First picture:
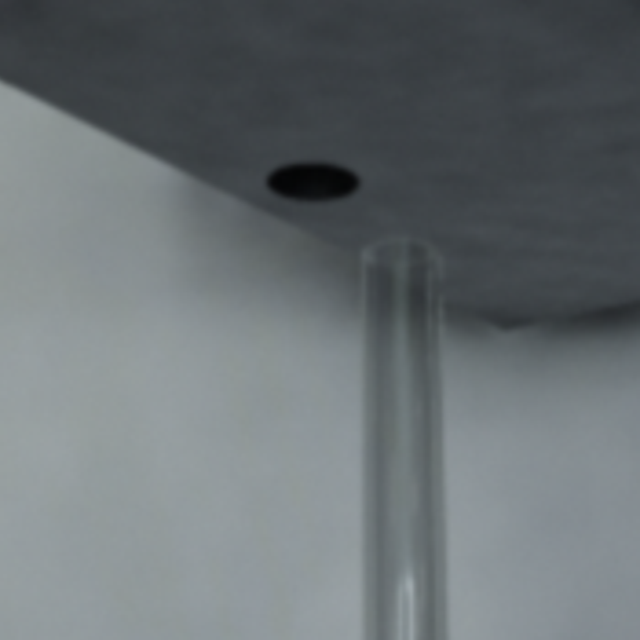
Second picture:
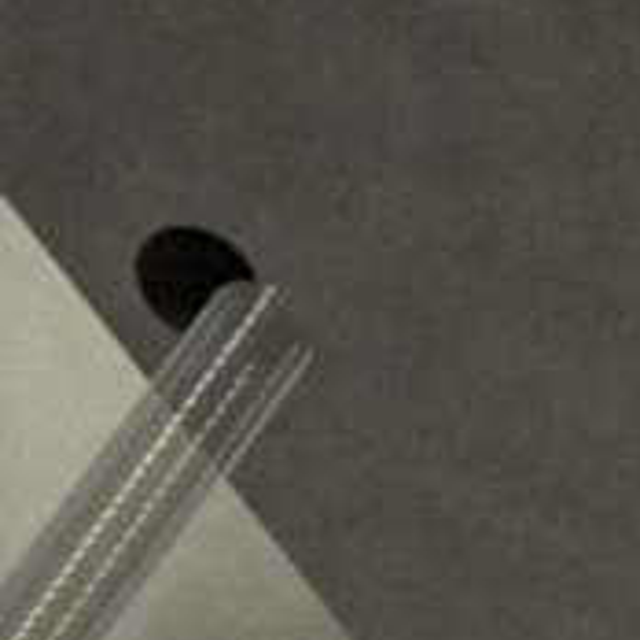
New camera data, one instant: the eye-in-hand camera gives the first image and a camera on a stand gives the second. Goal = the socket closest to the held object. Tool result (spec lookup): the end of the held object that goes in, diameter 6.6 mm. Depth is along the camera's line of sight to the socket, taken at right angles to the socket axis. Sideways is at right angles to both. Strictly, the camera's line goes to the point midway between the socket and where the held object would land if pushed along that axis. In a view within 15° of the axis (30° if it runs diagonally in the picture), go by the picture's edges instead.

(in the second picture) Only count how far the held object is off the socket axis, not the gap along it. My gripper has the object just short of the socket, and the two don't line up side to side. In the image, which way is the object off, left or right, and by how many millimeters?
Right, 4 mm

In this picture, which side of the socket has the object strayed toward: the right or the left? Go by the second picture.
It has strayed toward the right.

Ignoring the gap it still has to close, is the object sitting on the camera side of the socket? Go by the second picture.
Yes

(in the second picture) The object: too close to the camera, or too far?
Too close
